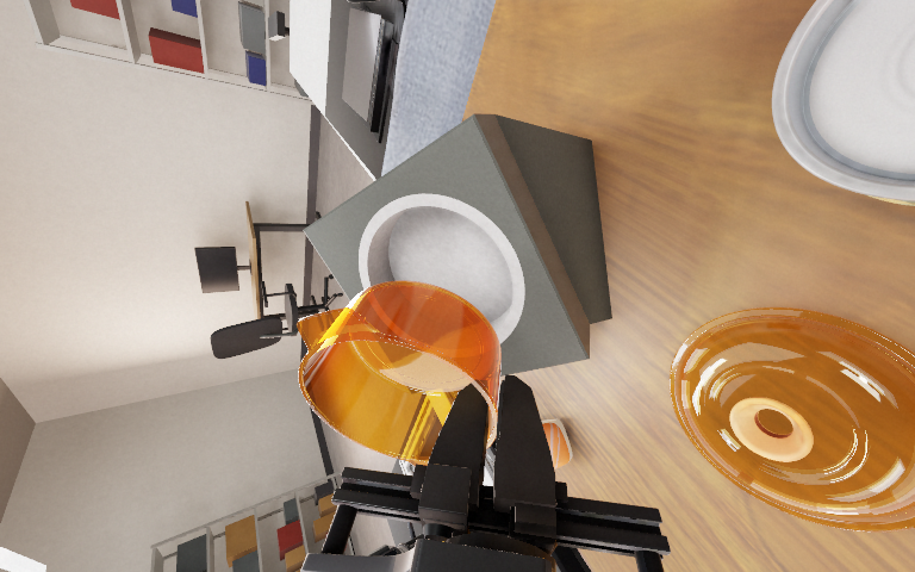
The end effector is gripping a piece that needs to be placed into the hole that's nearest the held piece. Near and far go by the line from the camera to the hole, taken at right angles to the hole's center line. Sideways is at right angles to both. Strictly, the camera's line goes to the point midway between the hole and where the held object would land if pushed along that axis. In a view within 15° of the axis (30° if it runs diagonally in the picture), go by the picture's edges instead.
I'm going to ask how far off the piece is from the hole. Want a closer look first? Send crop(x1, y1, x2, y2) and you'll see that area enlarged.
crop(270, 120, 620, 470)
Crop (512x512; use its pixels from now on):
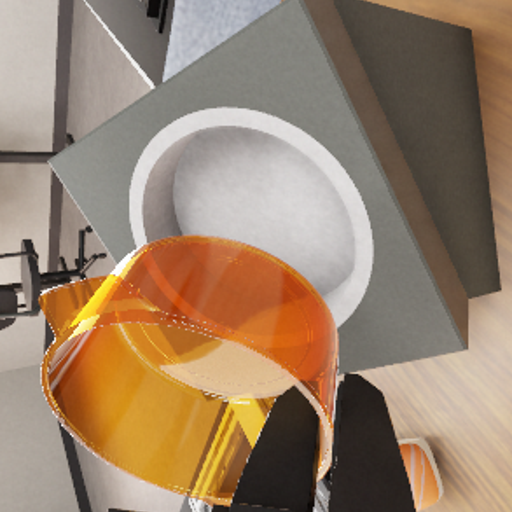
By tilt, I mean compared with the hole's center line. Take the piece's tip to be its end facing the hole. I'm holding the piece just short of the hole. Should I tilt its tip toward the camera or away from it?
Away from the camera.
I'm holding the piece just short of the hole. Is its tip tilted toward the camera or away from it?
Toward the camera.
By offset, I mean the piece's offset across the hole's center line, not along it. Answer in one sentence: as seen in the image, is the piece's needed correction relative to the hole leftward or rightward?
Its needed correction is leftward.
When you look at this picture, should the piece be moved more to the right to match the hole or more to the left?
left
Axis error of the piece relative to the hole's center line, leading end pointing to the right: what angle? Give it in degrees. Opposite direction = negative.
-12.5
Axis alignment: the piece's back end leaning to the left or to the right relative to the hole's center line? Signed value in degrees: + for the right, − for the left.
12.5
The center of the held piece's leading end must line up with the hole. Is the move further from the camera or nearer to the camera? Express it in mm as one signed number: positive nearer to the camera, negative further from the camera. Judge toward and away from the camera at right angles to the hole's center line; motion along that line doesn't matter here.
17.5
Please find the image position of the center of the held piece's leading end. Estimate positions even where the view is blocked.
(221, 326)
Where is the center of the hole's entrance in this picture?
(241, 240)
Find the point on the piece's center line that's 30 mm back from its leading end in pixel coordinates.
(193, 400)
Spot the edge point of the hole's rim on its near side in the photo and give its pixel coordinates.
(307, 156)
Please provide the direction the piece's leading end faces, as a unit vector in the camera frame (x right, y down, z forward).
[0.19, -0.58, 0.79]
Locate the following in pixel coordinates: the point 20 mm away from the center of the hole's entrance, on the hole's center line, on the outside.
(216, 267)
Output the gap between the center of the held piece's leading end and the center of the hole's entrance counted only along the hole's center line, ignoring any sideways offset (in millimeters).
21.7 mm
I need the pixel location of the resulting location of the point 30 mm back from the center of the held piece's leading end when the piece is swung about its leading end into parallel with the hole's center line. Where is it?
(177, 386)
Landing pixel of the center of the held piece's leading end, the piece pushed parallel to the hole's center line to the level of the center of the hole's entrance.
(246, 293)
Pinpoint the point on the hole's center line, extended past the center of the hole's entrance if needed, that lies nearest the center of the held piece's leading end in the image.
(214, 269)
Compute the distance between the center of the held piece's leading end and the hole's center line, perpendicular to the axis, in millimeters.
22.3 mm
